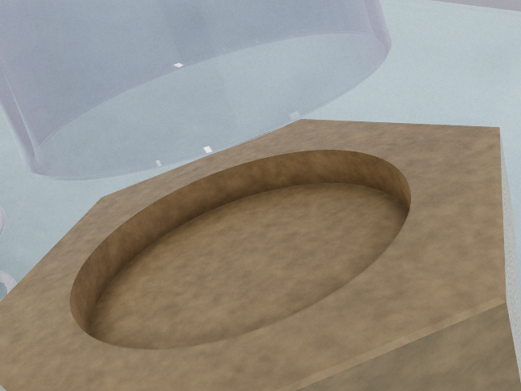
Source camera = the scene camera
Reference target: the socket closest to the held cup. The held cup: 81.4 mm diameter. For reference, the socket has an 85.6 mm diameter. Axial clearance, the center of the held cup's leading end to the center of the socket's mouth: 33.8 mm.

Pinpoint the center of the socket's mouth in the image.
(235, 230)

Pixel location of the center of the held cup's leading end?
(207, 97)

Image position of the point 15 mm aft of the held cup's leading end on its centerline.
(183, 29)

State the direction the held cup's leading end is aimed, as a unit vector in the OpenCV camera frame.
[0.29, 0.85, 0.43]

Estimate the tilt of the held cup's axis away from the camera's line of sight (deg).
77°

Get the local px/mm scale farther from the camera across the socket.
1.8

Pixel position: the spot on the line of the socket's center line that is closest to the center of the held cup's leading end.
(185, 102)

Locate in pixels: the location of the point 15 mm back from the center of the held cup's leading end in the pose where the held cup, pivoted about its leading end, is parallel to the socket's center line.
(181, 29)

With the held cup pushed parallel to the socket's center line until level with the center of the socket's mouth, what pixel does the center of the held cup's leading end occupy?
(255, 228)

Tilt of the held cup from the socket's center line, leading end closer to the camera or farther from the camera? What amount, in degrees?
closer, 1°

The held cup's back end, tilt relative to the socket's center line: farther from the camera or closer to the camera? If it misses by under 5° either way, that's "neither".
neither

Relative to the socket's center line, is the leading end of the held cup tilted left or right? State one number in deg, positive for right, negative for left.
-1

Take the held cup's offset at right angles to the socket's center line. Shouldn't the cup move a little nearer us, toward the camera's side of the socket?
No

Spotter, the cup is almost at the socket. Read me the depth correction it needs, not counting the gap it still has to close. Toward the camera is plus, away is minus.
-2.7 mm
